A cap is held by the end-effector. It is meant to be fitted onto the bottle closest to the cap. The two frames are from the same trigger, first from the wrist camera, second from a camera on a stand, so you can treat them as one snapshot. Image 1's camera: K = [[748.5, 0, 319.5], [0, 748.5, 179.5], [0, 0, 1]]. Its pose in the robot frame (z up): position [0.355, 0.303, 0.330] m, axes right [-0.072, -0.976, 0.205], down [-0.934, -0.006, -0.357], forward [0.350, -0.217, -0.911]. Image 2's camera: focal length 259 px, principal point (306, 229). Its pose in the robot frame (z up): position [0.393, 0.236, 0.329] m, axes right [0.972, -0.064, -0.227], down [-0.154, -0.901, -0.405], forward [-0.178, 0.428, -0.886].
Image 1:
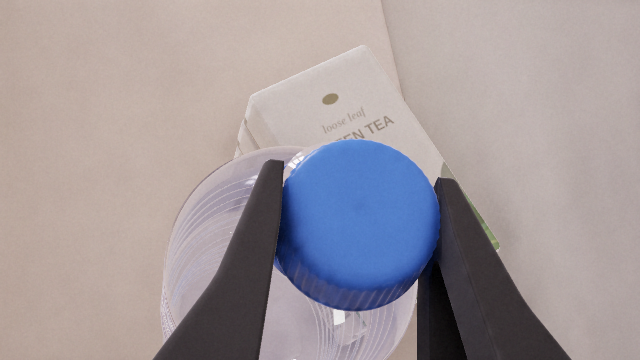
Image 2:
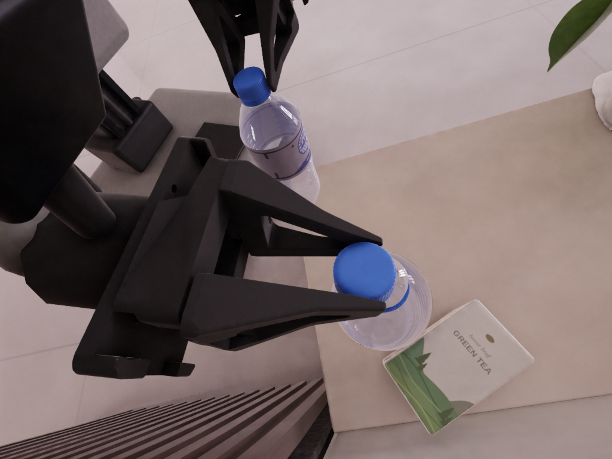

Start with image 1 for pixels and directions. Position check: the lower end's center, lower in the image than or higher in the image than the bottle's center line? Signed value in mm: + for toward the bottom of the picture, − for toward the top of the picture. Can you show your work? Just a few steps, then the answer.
Lower end at (350, 234), bottle at (340, 200)
Gap along the axis ≈ 5.8 mm
Pushed straight on, it lands at (343, 243)
Its miss has a component of 43.2 px toward the bottom of the picture
Scale that way ≈ 4.82 px/mm
Offset = 43.2 / 4.82 = 9.0 mm
Answer: 9.0
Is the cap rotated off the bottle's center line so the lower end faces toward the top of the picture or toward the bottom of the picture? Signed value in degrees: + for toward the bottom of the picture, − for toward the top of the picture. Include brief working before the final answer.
Lower end at (350, 234)
10 mm back along its center line: (359, 215)
If it were straight, that would be at (364, 218)
The difference has a component of 2.5 px toward the top of the picture
At about 5.4 px/mm, that's 2.5 / 5.4 = 0.5 mm
Its tail end leans asin(0.5 / 10) = 3° that way, so its lower end points toward the bottom of the picture
Answer: 3
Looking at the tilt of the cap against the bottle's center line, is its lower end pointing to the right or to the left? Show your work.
Lower end at (350, 234)
10 mm back along its center line: (359, 215)
If it were straight, that would be at (364, 218)
The difference has a component of 4.8 px to the left
At about 5.52 px/mm, that's 4.8 / 5.52 = 0.9 mm
Its tail end leans asin(0.9 / 10) = 5° that way, so its lower end points to the right
Answer: Right
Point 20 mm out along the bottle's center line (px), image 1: (366, 162)
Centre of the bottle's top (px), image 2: (381, 279)
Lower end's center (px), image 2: (363, 278)
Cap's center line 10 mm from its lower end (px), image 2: (363, 271)
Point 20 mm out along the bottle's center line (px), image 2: (383, 268)
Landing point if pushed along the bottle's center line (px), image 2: (364, 280)
